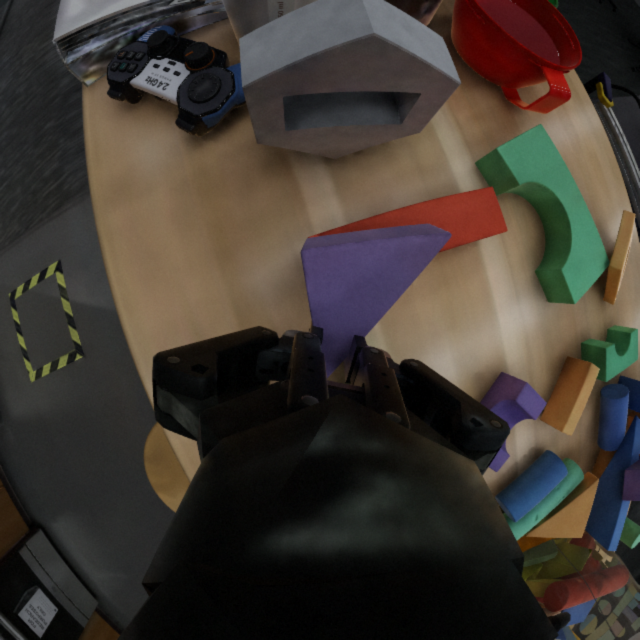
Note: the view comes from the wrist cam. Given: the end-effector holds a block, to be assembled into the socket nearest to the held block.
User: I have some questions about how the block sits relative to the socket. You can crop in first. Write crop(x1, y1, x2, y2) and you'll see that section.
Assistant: crop(190, 60, 560, 430)
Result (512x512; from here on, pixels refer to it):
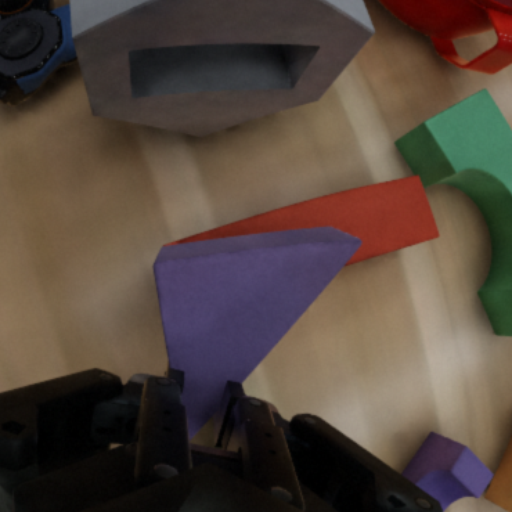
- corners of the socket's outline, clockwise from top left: [128, 50], [321, 45], [292, 89], [131, 98]
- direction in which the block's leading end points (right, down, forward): [-0.15, -0.91, -0.39]
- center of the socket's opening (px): [221, 69]

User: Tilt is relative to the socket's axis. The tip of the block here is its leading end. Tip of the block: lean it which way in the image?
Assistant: Left
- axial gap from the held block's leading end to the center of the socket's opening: 76.1 mm
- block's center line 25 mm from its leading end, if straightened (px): [262, 305]
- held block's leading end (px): [252, 240]
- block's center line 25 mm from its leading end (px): [259, 302]

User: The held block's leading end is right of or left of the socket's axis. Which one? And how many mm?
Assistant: 0.1 mm left

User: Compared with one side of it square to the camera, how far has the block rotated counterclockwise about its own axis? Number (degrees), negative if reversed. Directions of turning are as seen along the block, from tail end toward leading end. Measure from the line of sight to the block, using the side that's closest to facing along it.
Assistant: -6
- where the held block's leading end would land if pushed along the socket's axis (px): [221, 69]

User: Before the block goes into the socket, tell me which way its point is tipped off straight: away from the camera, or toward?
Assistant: Toward

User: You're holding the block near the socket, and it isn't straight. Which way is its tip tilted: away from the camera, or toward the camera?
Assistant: toward

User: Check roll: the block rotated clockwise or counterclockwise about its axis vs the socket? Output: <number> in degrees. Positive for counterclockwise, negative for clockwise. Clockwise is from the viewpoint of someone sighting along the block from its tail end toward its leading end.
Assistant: 9
